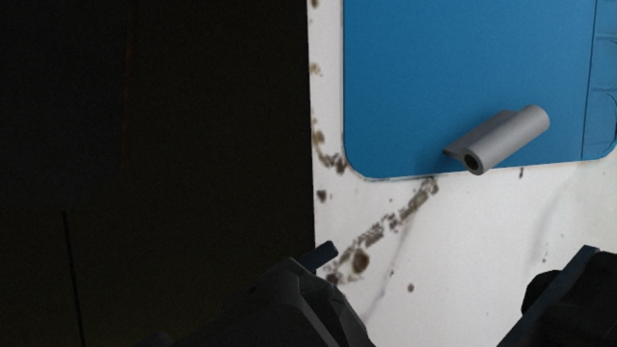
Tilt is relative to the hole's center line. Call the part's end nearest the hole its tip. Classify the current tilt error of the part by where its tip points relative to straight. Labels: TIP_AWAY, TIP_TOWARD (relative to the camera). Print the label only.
TIP_TOWARD
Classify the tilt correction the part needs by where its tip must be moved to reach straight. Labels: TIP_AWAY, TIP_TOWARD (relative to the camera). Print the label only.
TIP_AWAY
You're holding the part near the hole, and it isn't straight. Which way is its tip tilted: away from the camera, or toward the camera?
toward
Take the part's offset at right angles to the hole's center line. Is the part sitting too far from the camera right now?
No
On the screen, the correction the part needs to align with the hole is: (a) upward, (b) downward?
(b) downward
